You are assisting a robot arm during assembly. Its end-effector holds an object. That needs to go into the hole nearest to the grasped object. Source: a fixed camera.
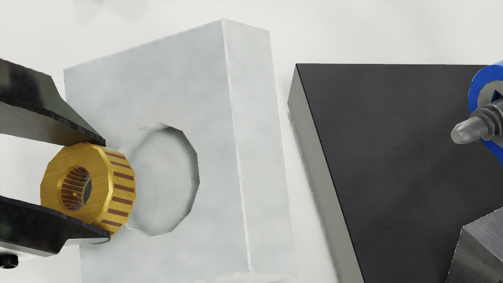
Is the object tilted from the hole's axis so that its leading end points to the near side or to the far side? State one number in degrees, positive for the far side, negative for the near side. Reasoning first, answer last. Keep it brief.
Leading end at (100, 195)
10 mm back along its center line: (78, 189)
If it were straight, that would be at (78, 191)
The difference has a component of 0.7 px to the far side
At about 2.57 px/mm, that's 0.7 / 2.57 = 0.3 mm
Its back end leans asin(0.3 / 10) = 2° that way, so its leading end points to the near side
So: -2

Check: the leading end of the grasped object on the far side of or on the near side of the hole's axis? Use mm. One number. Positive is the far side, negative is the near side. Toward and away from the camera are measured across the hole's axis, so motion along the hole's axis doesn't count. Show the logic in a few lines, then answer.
Leading end at (100, 195), hole at (154, 179)
Gap along the axis ≈ 6.4 mm
Pushed straight in, it lands at (114, 197)
Its miss has a component of 36.4 px to the far side
Scale that way ≈ 2.59 px/mm
Offset = 36.4 / 2.59 = 14.1 mm
So: +14.1

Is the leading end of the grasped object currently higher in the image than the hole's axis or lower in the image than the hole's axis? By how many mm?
lower, 7.0 mm

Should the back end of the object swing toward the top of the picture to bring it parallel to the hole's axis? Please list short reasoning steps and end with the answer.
Leading end at (100, 195)
10 mm back along its center line: (78, 189)
If it were straight, that would be at (78, 191)
The difference has a component of 2.3 px toward the top of the picture
At about 3.42 px/mm, that's 2.3 / 3.42 = 0.7 mm
Its back end leans asin(0.7 / 10) = 4° that way, so its leading end points toward the bottom of the picture
So: no
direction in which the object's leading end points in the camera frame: [0.59, 0.19, 0.78]
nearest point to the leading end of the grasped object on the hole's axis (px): (140, 177)
